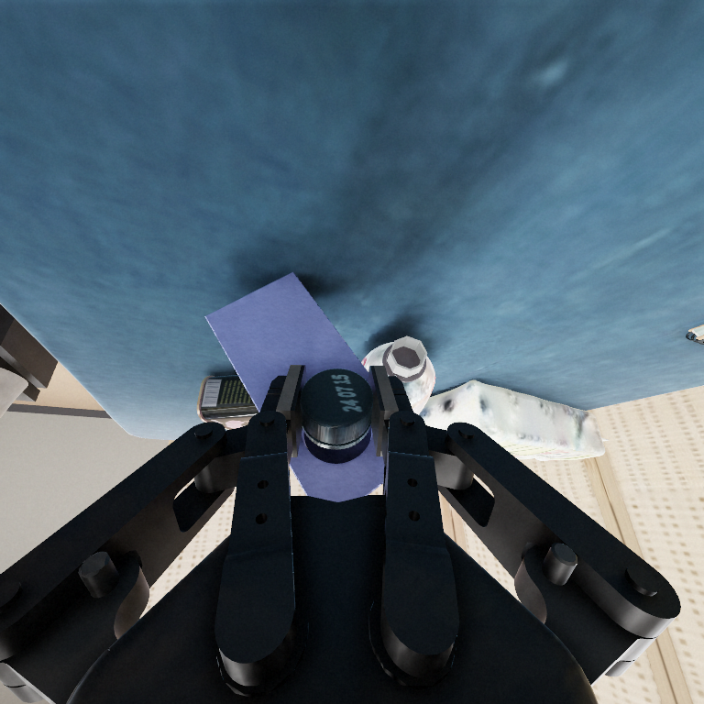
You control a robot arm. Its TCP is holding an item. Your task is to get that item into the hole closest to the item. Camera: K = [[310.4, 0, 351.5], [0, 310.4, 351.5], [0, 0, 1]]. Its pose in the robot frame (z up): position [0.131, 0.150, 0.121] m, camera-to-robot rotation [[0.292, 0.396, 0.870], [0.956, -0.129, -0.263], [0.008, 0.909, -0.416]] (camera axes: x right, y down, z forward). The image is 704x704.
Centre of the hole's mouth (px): (337, 426)
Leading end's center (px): (336, 417)
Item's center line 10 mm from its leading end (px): (337, 404)
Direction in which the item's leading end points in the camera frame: [-0.06, 0.70, 0.71]
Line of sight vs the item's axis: 33°
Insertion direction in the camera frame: [-0.03, 0.42, 0.91]
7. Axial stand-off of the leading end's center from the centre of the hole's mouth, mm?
Can't tell exactly from nearly end-on: probably 8 to 24 mm. A look from the side would help.
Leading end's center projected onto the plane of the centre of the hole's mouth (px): (337, 422)
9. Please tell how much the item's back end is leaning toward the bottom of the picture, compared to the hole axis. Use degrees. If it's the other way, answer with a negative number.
-20
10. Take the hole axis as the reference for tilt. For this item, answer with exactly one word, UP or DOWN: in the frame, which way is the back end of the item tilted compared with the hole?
UP
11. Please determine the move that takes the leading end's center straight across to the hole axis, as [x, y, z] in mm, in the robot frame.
[0.1, 0.2, 1.6]
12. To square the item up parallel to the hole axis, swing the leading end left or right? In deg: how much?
2° right
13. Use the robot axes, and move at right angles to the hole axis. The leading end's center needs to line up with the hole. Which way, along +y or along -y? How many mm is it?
0.2 mm +y
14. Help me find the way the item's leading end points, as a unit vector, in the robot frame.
[0.88, -0.34, 0.35]
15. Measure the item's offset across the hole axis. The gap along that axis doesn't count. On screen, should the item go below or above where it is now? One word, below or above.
below
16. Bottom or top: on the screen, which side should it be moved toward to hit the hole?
bottom
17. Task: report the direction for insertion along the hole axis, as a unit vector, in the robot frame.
[0.95, -0.32, 0.00]
